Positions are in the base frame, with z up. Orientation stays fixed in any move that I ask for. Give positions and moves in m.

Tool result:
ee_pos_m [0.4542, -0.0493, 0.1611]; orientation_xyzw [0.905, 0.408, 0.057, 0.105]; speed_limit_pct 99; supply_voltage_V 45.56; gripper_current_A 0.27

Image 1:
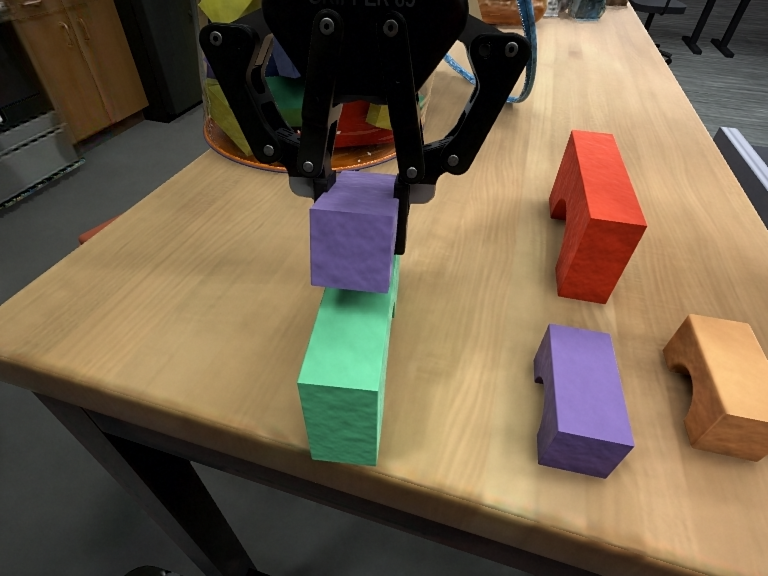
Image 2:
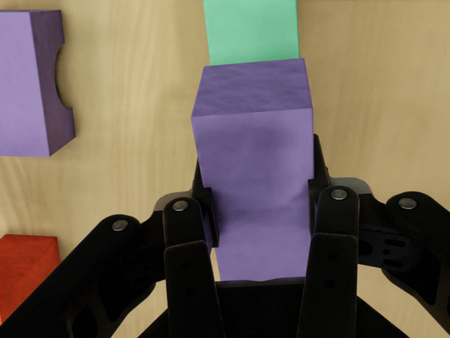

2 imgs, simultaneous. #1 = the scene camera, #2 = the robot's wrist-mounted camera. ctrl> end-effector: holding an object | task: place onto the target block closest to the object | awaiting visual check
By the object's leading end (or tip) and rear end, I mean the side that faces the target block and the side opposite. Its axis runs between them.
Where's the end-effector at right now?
[0.4542, -0.0493, 0.1611]
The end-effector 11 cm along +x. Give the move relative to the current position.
[0.1100, 0.0000, 0.0000]
